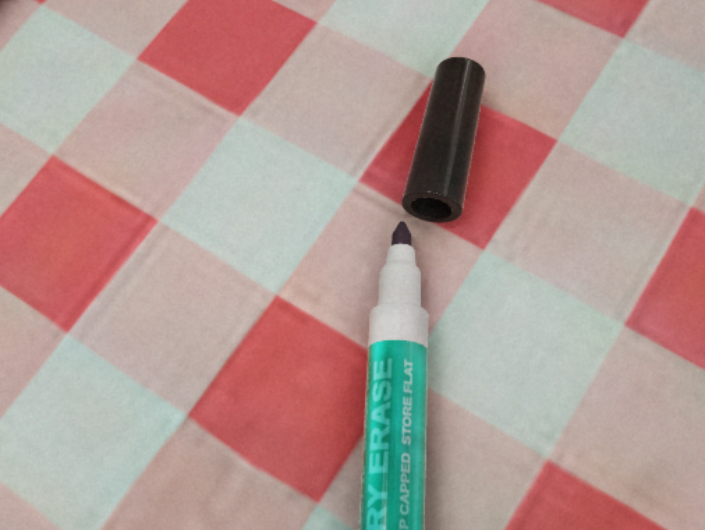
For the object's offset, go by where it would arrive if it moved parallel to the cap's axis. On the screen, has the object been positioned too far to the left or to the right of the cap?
It has been positioned too far to the left.
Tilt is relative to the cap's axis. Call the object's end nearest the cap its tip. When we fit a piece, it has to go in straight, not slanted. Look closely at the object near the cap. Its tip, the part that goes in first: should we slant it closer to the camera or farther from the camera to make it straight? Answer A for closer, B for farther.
A
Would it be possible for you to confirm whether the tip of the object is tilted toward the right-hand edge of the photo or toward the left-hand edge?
It is tilted toward the left-hand edge.
